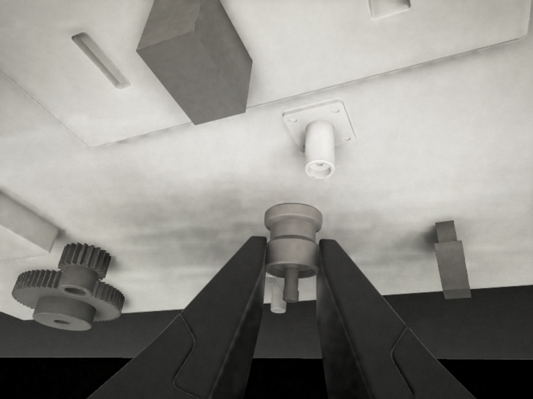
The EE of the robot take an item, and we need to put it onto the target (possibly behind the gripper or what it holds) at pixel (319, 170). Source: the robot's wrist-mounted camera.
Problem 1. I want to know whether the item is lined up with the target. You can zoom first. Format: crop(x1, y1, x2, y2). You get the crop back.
crop(180, 140, 390, 350)
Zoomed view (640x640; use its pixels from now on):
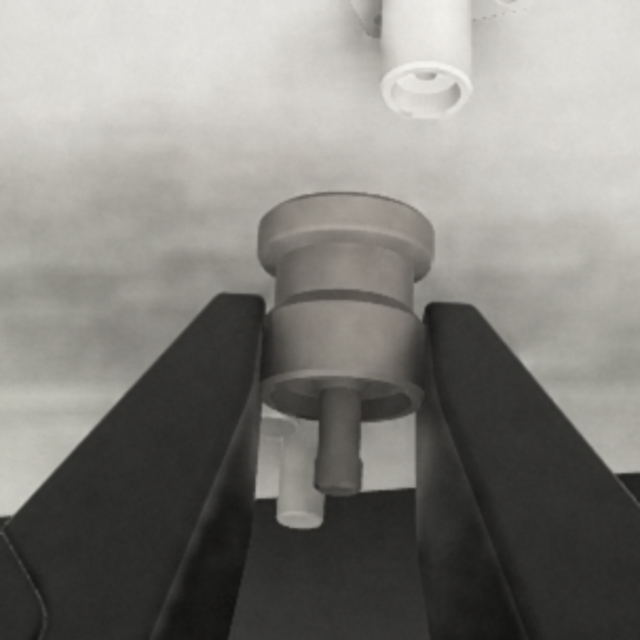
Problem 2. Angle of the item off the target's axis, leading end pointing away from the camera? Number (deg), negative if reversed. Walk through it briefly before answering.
Leading end at (346, 227)
20 mm back along its center line: (338, 463)
If it were straight, that would be at (335, 453)
The difference has a component of 11.3 px further from the camera
At about 4.8 px/mm, that's 11.3 / 4.8 = 2.4 mm
Its rear end leans asin(2.4 / 20) = 7° that way, so its leading end points nearer to the camera
Answer: -7
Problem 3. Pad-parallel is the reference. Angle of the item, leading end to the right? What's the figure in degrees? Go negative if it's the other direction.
-1
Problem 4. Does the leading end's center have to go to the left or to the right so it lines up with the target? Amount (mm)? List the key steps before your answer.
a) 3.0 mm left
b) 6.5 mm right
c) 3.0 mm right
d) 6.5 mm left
Leading end at (346, 227), target at (425, 93)
Gap along the axis ≈ 14.4 mm
Pushed straight on, it lands at (352, 90)
Its miss has a component of 72.8 px to the left
Scale that way ≈ 11.18 px/mm
Offset = 72.8 / 11.18 = 6.5 mm
Answer: b
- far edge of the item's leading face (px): (347, 261)
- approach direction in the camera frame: [0.08, -0.84, 0.54]
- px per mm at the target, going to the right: 11.2
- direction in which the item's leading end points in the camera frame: [0.06, -0.90, 0.44]
